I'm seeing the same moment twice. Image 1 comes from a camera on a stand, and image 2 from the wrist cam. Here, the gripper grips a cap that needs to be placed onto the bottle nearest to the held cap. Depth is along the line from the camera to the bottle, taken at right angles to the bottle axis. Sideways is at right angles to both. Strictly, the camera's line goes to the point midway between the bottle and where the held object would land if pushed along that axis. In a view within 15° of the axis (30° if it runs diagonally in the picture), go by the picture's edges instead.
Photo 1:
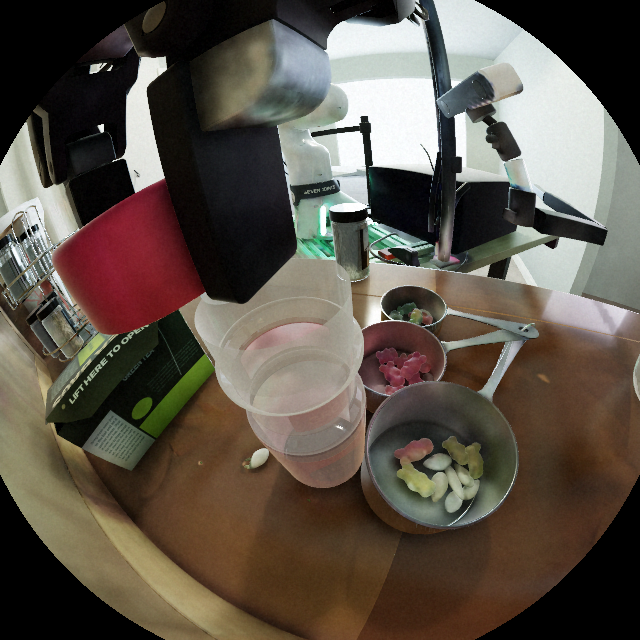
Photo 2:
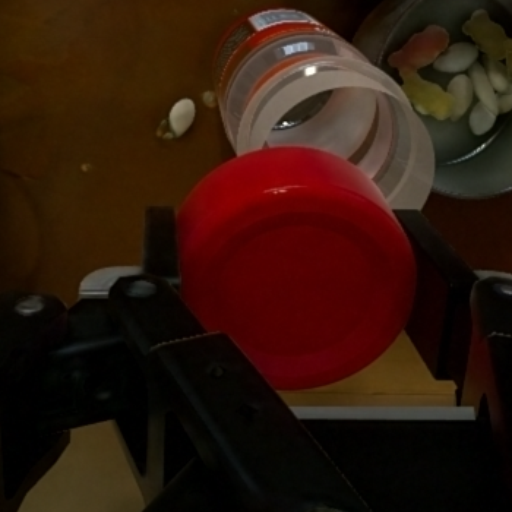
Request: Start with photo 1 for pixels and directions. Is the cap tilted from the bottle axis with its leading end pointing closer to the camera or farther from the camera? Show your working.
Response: If it were straight, the cap would be seen about 75° from end-on
It's seen about 73° from end-on
Its tail end leans 75 - 73 = 2° closer to the camera, so its leading end points farther from the camera
So: Farther
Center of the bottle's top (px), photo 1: x=283, y=337
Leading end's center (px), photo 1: x=172, y=259
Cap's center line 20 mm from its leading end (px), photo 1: x=141, y=190
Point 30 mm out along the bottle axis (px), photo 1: x=258, y=253
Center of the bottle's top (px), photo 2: x=329, y=149
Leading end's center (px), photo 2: x=281, y=248
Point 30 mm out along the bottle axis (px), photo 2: x=357, y=190
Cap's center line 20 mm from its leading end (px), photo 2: x=296, y=298
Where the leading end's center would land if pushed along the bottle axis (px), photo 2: x=262, y=191
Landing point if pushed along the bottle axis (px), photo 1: x=220, y=354
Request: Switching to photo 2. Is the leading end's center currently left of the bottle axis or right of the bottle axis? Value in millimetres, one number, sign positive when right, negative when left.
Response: -22.0
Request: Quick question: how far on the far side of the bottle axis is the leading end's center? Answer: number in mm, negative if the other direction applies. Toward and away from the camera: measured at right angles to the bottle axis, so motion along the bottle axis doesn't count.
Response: 2.7
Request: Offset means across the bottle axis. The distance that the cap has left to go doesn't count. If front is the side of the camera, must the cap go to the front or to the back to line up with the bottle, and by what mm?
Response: To the front, 2.7 mm.
